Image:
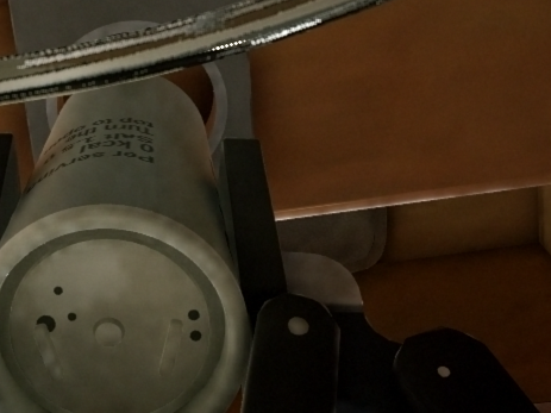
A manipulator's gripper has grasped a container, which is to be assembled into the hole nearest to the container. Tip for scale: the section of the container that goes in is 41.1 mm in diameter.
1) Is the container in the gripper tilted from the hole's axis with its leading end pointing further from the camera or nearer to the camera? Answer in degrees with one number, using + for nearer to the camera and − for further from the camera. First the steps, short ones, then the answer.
If it were straight, the container would be seen about 23° from end-on
It's seen about 18° from end-on
Its rear end leans 23 - 18 = 5° nearer to the camera, so its leading end points further from the camera
Answer: -5
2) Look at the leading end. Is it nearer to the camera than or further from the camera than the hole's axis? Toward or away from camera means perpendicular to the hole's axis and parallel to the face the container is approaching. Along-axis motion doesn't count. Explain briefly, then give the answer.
Leading end at [129, 143], hole at [136, 108]
Gap along the axis ≈ 13.5 mm
Pushed straight in, it lands at [132, 124]
Its miss has a component of 16.4 px further from the camera
Scale that way ≈ 3.28 px/mm
Offset = 16.4 / 3.28 = 5.0 mm
Answer: further
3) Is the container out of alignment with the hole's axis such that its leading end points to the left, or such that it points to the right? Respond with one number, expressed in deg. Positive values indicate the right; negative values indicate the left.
0
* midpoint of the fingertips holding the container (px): [118, 164]
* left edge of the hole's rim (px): [57, 99]
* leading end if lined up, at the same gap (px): [134, 126]
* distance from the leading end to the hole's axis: 5.0 mm
